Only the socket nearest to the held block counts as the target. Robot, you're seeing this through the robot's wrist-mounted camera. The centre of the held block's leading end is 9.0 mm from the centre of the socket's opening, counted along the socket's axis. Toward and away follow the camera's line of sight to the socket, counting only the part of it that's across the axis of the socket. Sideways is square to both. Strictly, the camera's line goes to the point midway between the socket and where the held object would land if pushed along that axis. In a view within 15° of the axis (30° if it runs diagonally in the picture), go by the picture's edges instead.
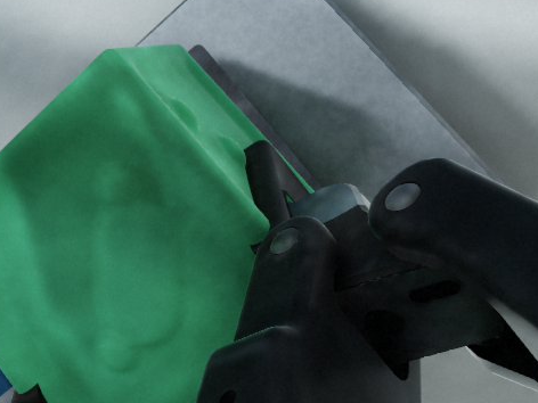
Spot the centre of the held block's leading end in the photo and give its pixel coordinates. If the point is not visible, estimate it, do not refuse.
(172, 202)

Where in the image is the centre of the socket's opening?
(186, 197)

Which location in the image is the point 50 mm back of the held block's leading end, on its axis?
(105, 266)

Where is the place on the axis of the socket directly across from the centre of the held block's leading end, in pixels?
(174, 201)

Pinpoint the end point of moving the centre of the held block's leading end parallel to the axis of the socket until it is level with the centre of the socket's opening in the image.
(183, 198)

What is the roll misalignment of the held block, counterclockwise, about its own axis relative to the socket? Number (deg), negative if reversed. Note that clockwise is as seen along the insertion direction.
+1

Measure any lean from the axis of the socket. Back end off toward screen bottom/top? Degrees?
Toward screen bottom, 8°

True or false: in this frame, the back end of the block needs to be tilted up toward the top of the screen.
True

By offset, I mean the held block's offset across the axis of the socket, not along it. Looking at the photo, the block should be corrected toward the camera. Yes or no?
Yes

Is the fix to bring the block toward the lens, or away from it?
Toward the lens, 0.6 mm.

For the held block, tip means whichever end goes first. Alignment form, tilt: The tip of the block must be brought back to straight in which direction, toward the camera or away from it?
The tip must be brought back 3° toward the camera.

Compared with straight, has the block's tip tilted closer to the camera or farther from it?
Farther from the camera.
